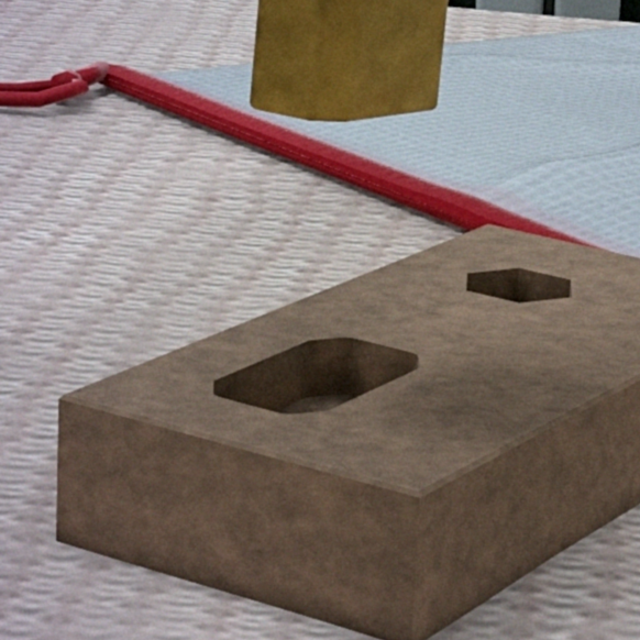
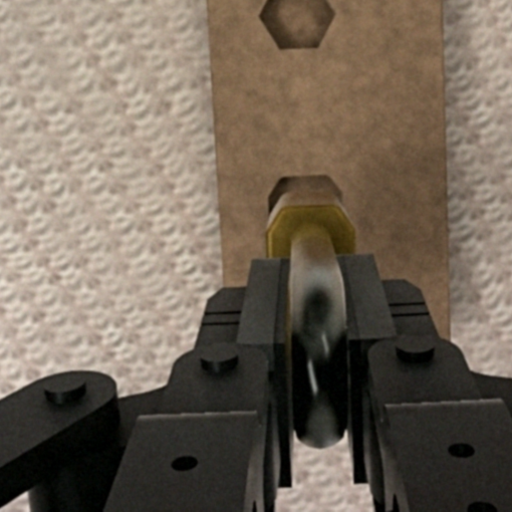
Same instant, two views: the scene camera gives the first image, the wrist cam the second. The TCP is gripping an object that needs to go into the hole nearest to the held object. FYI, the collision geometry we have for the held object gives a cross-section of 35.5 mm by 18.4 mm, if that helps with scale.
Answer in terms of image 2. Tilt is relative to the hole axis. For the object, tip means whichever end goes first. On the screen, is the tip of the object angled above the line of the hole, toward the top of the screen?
No
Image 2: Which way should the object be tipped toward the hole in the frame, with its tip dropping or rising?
rising
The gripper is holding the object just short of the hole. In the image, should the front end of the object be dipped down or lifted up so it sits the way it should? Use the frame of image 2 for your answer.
up
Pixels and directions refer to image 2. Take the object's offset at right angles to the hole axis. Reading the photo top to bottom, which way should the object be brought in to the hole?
Toward the bottom
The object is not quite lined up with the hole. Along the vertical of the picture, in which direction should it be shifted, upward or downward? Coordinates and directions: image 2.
Downward
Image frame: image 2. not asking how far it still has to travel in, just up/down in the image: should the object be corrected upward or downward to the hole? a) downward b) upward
a
